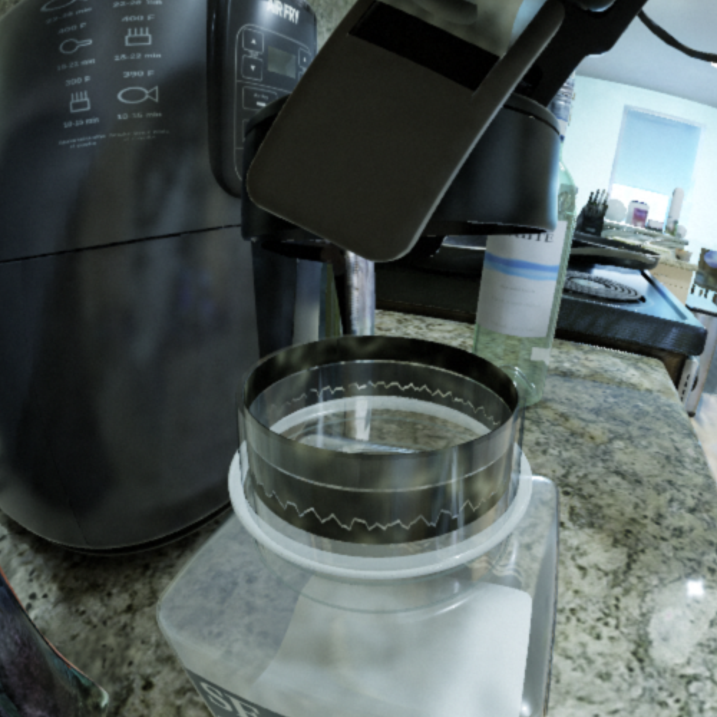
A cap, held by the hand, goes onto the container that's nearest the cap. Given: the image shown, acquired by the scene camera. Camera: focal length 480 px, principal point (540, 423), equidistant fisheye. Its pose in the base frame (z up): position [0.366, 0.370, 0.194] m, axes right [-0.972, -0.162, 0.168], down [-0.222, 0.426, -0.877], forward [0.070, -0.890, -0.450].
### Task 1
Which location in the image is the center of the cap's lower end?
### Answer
(398, 231)
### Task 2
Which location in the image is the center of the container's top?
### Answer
(381, 379)
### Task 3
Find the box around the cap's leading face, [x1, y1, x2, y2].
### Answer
[241, 220, 555, 241]
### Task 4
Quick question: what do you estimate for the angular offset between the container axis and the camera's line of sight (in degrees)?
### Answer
66
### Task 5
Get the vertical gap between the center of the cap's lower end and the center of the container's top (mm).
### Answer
23
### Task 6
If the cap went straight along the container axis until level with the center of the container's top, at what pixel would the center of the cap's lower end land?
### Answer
(389, 353)
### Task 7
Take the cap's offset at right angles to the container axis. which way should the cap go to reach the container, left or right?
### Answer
left
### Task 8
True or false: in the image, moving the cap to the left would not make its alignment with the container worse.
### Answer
True
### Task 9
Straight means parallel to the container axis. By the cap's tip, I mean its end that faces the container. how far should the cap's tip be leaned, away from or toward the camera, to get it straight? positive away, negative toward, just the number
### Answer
+9°
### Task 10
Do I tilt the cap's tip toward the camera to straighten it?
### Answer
No.
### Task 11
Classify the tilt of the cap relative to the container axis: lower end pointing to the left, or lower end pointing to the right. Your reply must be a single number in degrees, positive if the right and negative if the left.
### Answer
5
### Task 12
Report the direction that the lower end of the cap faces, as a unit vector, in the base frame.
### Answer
[-0.15, 0.10, -0.98]
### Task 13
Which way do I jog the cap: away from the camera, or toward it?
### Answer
toward
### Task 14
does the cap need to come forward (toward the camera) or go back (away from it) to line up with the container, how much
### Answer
forward, 13 mm
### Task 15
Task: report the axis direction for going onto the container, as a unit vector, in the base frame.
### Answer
[0.00, 0.00, -1.00]
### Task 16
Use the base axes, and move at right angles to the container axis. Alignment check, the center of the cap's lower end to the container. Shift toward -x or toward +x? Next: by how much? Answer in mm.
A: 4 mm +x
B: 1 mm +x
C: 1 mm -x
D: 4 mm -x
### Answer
D
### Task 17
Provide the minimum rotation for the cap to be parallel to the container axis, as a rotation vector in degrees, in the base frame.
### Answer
[-6, -9, 0]
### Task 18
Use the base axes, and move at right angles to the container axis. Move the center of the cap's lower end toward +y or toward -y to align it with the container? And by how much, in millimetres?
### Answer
12 mm +y
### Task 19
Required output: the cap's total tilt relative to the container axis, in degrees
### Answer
10
